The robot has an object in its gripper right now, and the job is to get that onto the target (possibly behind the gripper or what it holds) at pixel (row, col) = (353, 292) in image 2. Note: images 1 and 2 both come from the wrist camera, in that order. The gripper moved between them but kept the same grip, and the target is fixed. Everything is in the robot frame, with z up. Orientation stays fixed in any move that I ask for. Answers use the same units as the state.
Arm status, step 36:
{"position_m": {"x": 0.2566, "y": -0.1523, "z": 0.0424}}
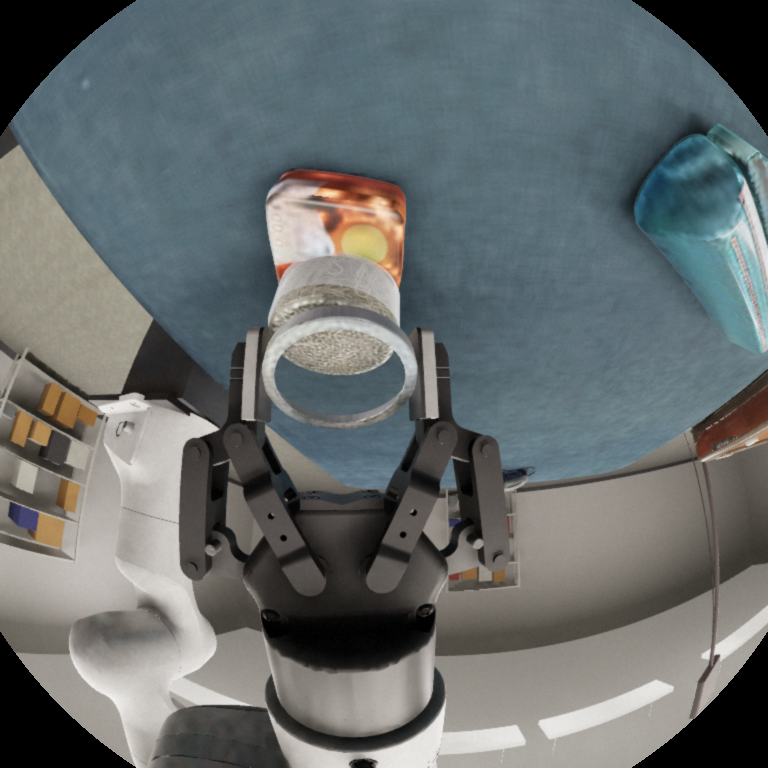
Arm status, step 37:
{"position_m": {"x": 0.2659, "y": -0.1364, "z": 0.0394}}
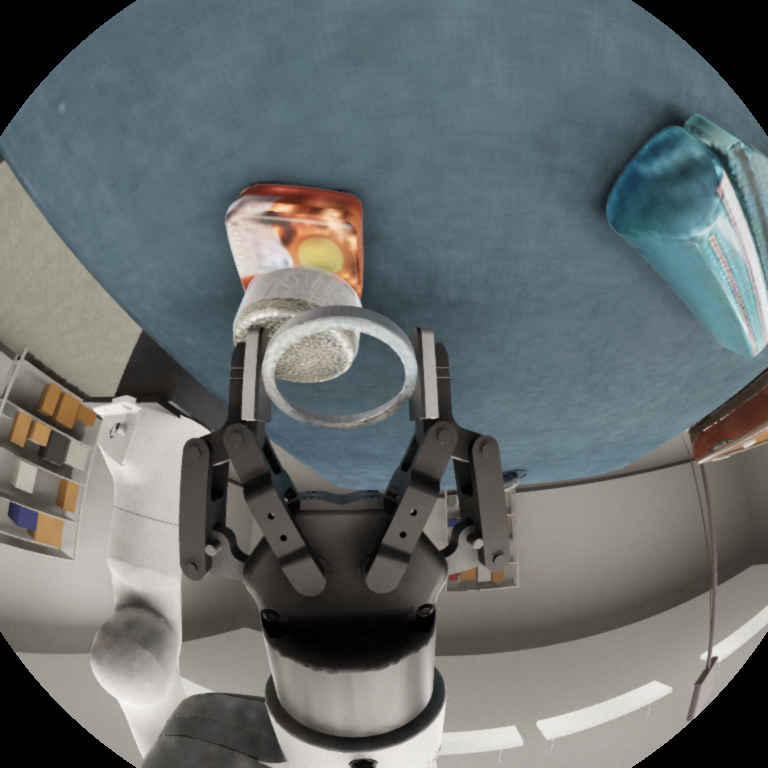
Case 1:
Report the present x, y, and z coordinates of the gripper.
{"x": 0.2659, "y": -0.1364, "z": 0.0394}
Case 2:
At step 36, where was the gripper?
{"x": 0.2566, "y": -0.1523, "z": 0.0424}
